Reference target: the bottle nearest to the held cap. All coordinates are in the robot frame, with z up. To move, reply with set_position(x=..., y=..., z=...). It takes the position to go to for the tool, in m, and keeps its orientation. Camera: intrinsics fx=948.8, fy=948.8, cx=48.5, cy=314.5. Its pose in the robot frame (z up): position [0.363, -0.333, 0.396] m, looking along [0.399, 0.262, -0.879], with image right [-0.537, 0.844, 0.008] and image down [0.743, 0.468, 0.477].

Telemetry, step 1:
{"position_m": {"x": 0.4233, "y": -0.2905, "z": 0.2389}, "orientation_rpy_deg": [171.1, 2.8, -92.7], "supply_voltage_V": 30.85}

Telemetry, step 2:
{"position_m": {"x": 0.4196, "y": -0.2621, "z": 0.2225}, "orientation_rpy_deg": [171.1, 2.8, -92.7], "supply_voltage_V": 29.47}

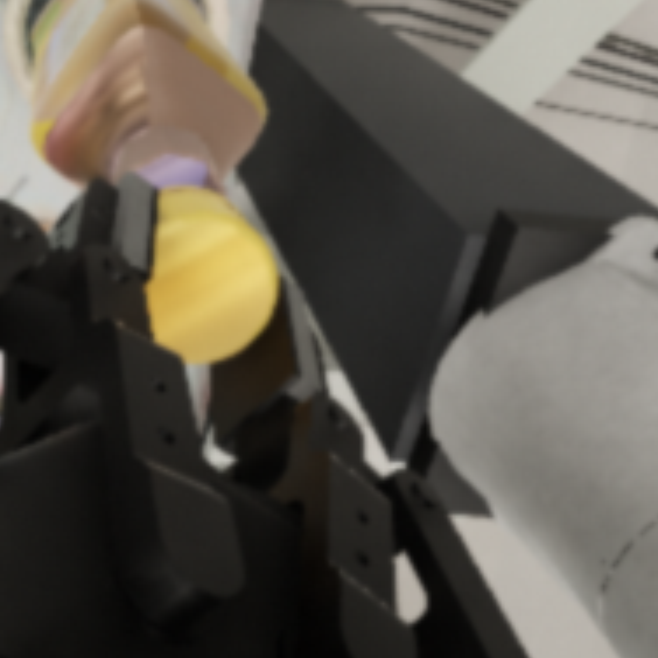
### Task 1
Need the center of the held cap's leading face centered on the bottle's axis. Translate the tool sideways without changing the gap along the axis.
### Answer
set_position(x=0.4180, y=-0.2597, z=0.2225)
